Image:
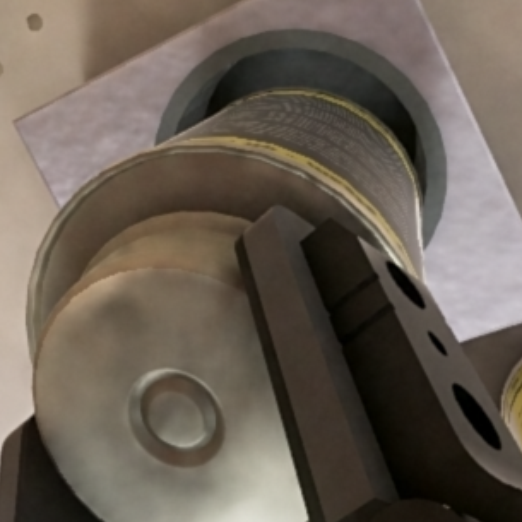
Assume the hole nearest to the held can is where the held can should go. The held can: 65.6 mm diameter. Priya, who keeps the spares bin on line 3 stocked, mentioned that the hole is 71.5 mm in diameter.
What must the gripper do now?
Tilt the held can's rear end 4° right and 2° away from the camera, pivoting on its leading end. Shift the held can 3.3 mm left and 5.5 mm toward the camera. Then guide it straight in.
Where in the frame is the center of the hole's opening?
(292, 176)
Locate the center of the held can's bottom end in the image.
(294, 207)
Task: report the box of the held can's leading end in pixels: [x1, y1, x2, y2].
[179, 86, 422, 322]
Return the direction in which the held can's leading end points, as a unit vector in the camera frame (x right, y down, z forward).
[0.28, -0.15, 0.95]
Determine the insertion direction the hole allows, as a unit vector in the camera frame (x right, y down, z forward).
[0.23, -0.21, 0.95]
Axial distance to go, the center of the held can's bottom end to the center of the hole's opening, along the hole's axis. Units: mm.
8.3 mm
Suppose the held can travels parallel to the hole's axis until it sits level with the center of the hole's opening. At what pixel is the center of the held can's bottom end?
(297, 197)
